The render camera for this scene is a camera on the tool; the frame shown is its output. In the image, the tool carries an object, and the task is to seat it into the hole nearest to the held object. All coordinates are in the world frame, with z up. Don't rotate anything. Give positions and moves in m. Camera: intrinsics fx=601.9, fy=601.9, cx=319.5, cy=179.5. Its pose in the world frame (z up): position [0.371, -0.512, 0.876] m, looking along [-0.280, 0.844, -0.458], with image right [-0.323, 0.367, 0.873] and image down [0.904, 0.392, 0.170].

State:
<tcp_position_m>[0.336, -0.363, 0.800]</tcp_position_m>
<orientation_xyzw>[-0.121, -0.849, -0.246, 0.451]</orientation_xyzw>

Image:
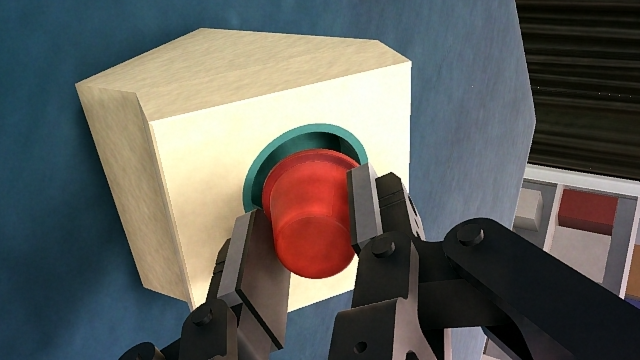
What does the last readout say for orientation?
[-0.121, -0.849, -0.246, 0.451]
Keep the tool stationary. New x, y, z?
[0.336, -0.363, 0.800]
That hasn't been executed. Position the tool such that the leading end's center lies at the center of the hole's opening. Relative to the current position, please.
[-0.004, 0.003, -0.006]
